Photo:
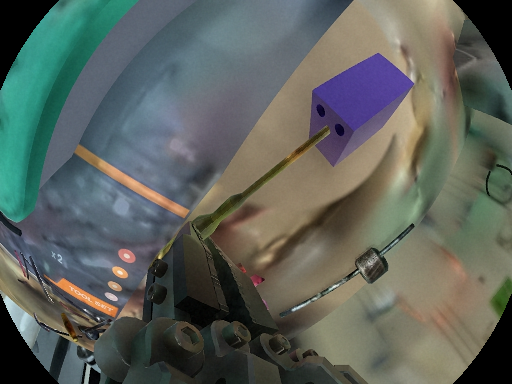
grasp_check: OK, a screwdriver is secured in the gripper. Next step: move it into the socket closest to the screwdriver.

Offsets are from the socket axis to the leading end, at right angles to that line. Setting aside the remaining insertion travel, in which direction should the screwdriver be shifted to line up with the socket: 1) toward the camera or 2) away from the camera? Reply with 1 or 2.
1
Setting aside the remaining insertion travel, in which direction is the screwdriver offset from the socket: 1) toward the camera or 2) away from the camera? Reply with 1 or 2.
2
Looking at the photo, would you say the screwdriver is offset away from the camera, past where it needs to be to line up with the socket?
Yes
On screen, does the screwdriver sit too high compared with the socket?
Yes
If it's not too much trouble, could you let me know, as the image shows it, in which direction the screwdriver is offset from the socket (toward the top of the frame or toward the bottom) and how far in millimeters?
Toward the top of the frame, 3.0 mm
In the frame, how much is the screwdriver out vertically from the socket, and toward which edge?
3.0 mm, toward the top edge
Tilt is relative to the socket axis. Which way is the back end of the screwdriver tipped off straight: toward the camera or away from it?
The back end is tipped away from the camera.
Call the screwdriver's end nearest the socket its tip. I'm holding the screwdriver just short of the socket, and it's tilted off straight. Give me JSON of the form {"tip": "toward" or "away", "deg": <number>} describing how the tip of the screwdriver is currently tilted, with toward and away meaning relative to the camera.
{"tip": "toward", "deg": 7}
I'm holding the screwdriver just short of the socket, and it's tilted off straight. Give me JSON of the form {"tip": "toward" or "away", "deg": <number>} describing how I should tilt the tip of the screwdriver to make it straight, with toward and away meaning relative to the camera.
{"tip": "away", "deg": 7}
